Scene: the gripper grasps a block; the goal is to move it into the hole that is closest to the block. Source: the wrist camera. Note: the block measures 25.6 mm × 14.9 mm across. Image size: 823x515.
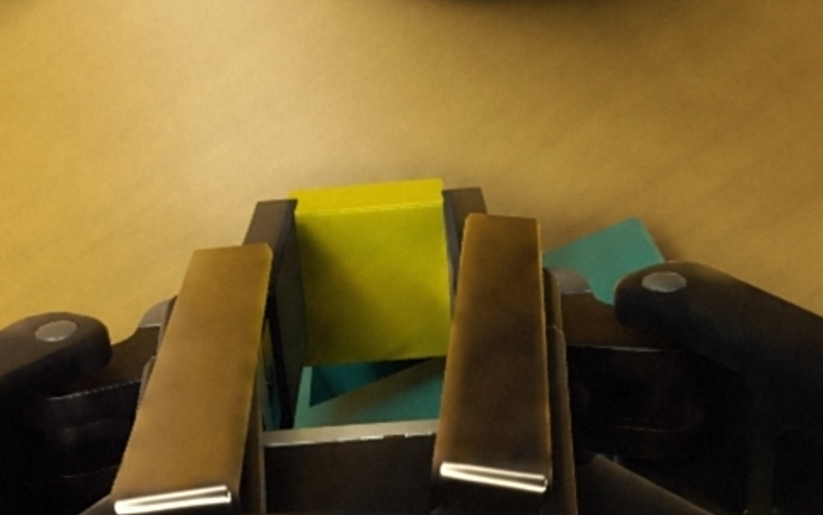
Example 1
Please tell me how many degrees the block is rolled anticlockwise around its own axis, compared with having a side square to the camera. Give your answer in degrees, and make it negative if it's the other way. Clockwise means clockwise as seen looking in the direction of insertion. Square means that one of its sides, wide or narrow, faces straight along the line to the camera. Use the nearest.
-1.7
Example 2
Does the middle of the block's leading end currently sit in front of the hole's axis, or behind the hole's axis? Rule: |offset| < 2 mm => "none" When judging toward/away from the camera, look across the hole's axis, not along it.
in front
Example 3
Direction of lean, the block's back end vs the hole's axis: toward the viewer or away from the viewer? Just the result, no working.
away
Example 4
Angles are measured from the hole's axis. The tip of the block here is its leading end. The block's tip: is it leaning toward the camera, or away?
toward
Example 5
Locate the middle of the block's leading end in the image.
[379, 345]
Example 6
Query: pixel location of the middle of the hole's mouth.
[381, 354]
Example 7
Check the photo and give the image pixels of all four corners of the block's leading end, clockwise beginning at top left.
[305, 335], [452, 323], [458, 356], [300, 369]
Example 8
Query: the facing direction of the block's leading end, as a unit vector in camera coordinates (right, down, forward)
[0.08, 0.93, 0.35]
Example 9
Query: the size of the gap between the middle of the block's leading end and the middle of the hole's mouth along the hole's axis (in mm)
7.4
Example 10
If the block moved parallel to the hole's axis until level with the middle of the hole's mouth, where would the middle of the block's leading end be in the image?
[396, 380]
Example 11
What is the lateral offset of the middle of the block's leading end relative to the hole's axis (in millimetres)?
11.6
